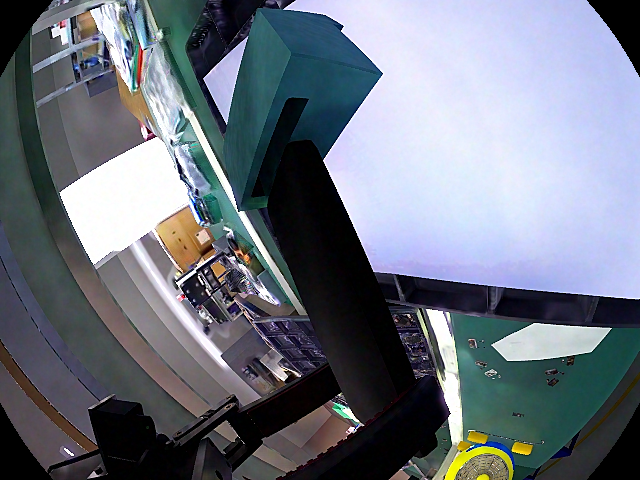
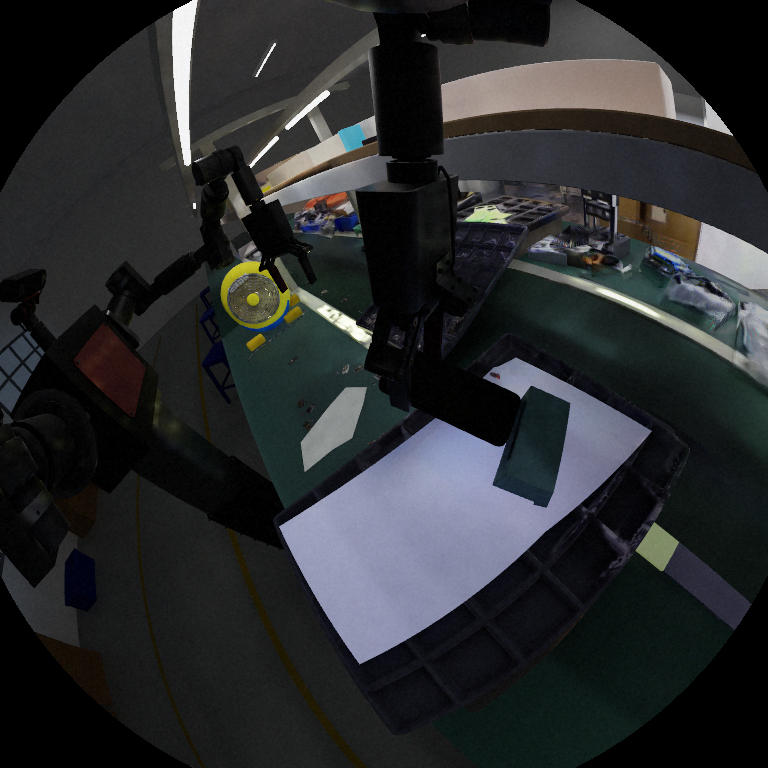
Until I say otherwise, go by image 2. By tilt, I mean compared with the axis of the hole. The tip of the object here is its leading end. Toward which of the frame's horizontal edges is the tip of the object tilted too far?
Toward the bottom edge

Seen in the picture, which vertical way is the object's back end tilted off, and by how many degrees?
Up, 2°

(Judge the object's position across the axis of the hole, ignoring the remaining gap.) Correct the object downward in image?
Yes

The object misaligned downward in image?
No

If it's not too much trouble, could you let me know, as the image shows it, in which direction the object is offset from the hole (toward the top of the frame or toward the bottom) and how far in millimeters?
Toward the top of the frame, 6.4 mm

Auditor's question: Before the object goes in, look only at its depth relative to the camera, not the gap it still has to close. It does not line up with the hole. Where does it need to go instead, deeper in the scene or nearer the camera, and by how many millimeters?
Nearer the camera, 11.7 mm

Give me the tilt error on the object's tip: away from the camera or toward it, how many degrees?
Toward the camera, 4°
